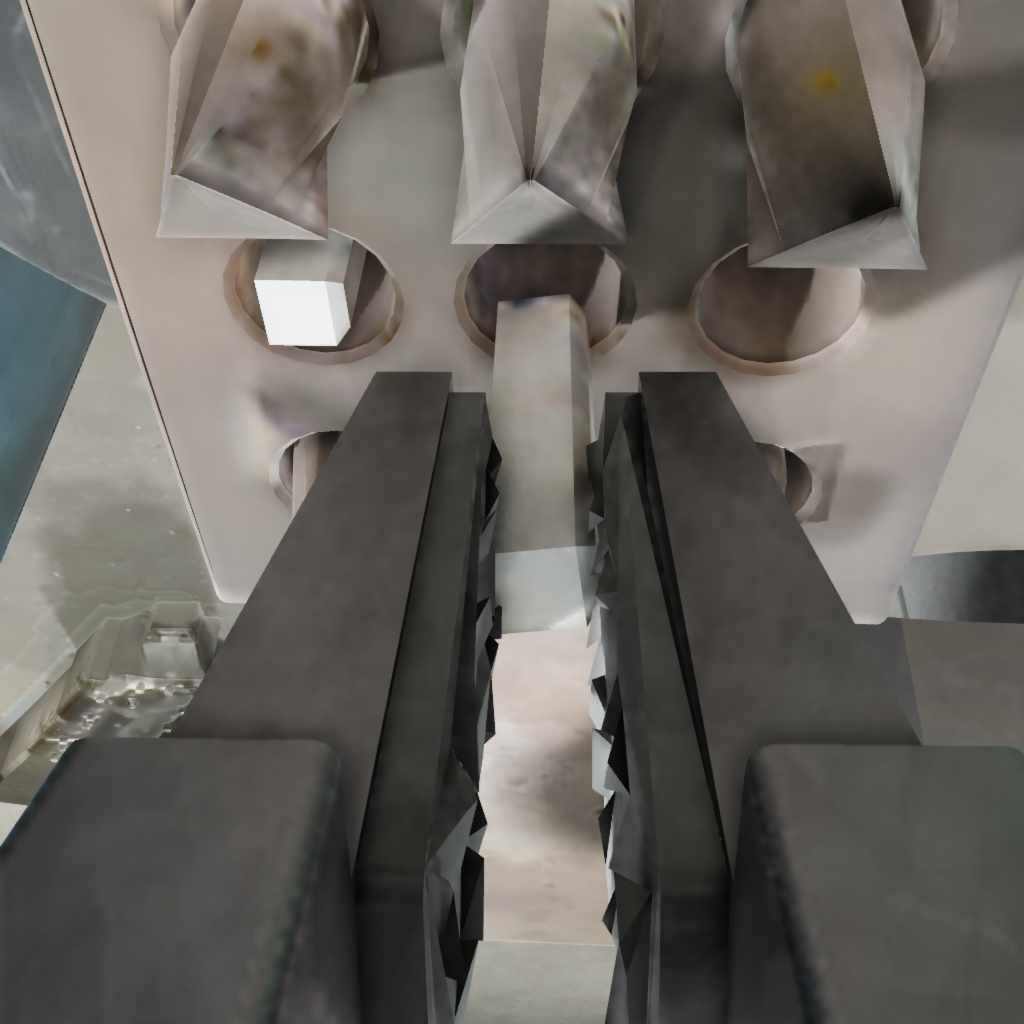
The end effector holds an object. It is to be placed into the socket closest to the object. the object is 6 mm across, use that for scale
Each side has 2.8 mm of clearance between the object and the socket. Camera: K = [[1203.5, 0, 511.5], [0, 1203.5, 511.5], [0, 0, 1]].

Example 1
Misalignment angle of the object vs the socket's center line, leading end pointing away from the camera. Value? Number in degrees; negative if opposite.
10.2
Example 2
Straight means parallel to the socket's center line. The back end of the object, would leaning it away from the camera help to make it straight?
Yes
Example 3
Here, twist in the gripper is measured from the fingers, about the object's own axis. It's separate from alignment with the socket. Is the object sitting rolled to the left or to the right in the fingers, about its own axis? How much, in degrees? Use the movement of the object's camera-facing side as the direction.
left, 7.3°
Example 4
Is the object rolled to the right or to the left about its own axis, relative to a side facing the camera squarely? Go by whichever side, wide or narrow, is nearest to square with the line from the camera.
left
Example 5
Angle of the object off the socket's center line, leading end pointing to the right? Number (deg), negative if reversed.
-1.4
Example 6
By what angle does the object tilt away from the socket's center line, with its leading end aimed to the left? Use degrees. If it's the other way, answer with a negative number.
1.4
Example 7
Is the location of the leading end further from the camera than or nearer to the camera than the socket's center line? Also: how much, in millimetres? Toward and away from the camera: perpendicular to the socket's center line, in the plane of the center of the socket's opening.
further, 0.5 mm
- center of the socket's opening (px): (545, 304)
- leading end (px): (545, 333)
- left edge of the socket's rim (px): (462, 300)
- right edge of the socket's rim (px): (628, 308)
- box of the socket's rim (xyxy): [463, 236, 627, 365]
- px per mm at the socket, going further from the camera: 10.8
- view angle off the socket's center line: 40.0°
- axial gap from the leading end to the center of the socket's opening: 2.6 mm
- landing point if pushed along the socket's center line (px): (547, 309)
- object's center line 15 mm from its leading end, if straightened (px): (537, 491)
